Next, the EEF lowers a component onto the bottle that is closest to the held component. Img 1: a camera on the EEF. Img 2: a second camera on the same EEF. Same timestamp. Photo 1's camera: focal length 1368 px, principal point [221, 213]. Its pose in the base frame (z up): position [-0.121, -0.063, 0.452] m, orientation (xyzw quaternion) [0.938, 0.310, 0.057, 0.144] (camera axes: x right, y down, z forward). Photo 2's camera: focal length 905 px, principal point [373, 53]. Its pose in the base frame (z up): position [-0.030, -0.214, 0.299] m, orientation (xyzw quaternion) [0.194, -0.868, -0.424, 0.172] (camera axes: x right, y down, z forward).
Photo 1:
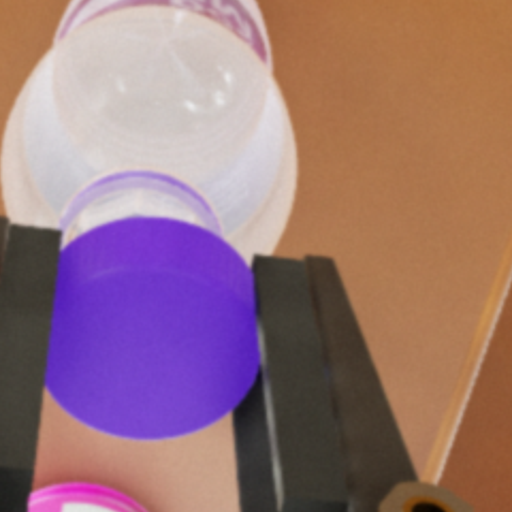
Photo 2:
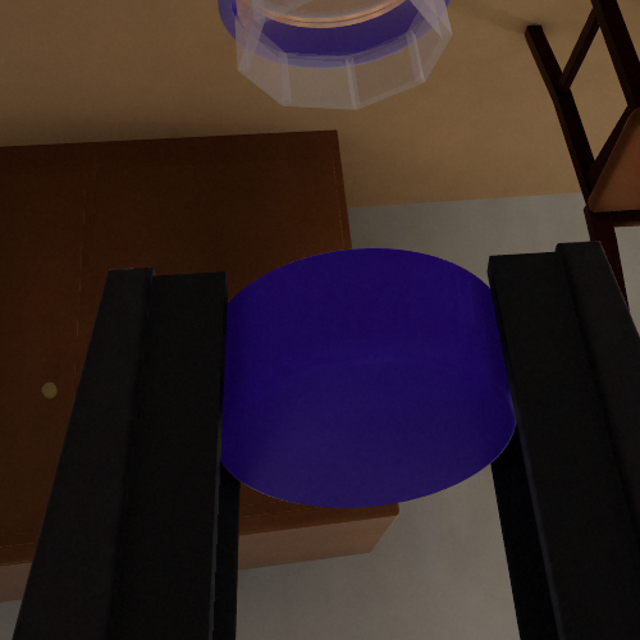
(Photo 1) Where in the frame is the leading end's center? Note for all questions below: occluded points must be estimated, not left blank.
[149, 308]
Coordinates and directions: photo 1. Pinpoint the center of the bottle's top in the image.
[135, 280]
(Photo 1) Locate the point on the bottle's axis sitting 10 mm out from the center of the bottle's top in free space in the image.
[133, 302]
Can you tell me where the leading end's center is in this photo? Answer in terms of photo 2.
[359, 339]
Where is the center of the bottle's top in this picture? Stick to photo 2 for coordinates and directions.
[345, 52]
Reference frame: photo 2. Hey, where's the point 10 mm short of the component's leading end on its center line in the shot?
[366, 424]
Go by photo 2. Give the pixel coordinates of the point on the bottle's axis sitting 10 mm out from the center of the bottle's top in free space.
[354, 119]
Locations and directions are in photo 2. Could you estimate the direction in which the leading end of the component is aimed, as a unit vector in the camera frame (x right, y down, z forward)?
[-0.08, -0.63, 0.77]
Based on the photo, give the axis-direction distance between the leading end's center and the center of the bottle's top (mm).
34 mm
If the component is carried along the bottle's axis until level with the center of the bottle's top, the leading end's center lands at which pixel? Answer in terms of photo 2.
[328, 92]
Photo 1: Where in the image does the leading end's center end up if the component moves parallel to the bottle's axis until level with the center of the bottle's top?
[155, 235]
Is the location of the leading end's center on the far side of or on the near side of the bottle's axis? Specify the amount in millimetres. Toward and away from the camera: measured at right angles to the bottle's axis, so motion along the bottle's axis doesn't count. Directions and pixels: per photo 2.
Far side, 9 mm
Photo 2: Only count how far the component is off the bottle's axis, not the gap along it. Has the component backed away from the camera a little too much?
Yes
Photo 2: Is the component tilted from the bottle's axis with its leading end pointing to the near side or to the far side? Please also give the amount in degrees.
Far side, 15 degrees
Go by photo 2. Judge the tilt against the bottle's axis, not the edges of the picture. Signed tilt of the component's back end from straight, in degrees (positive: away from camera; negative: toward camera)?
-15°
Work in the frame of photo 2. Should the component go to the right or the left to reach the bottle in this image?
The right
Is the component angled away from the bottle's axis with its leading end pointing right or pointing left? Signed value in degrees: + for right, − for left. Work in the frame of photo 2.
2
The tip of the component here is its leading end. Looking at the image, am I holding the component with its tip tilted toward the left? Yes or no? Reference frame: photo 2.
No
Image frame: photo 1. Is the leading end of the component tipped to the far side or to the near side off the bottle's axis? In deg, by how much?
Near side, 15 degrees
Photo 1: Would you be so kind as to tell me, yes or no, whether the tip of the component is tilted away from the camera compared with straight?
No
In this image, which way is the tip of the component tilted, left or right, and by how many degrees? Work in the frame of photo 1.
Left, 3 degrees
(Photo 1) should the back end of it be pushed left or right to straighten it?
left
